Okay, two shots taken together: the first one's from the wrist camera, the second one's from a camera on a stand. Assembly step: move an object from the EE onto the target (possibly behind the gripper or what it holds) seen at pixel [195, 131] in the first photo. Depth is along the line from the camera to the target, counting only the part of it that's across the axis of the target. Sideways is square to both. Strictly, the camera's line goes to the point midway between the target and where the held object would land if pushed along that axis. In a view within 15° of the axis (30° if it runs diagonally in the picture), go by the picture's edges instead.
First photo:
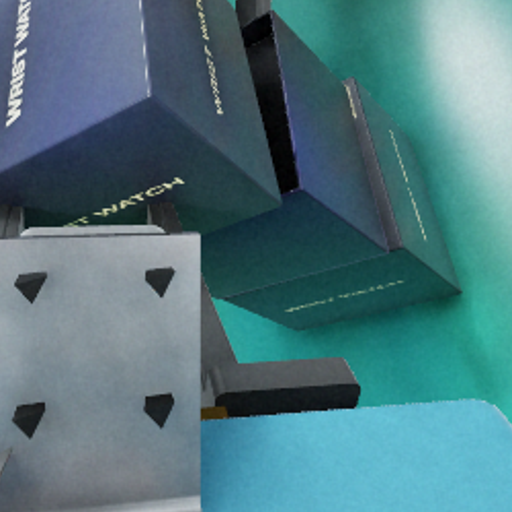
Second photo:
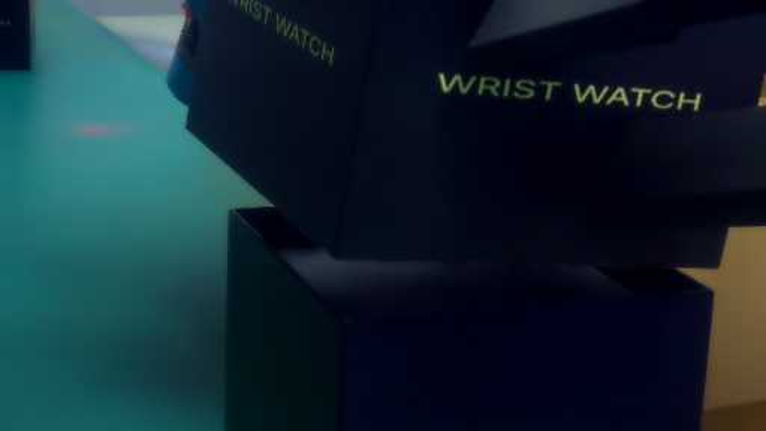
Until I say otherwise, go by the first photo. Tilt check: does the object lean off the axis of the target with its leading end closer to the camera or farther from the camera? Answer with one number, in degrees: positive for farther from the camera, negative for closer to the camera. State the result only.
7

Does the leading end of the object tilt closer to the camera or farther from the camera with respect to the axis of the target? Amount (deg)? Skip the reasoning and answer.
Farther, 7°

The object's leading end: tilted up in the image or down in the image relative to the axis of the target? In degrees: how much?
Down, 3°

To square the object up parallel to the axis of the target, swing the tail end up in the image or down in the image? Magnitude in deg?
Down, 3°

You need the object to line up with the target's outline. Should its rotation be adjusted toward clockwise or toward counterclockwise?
It should be adjusted toward clockwise.

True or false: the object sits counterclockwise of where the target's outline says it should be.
True.

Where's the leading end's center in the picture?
(155, 141)

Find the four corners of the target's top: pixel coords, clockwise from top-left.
(125, 92), (272, 6), (304, 190), (115, 259)

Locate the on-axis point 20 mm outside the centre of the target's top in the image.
(164, 109)

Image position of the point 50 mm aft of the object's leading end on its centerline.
(70, 78)

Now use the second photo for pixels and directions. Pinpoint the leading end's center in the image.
(439, 196)

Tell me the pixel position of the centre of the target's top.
(457, 246)

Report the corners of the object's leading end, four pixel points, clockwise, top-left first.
(183, 129), (516, 148), (721, 269), (333, 261)

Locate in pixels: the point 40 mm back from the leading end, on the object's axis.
(471, 23)

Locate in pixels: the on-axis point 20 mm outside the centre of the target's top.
(461, 164)

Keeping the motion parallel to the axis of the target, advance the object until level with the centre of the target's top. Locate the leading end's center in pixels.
(436, 260)

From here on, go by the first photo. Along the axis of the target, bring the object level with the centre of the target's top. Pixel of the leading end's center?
(179, 156)
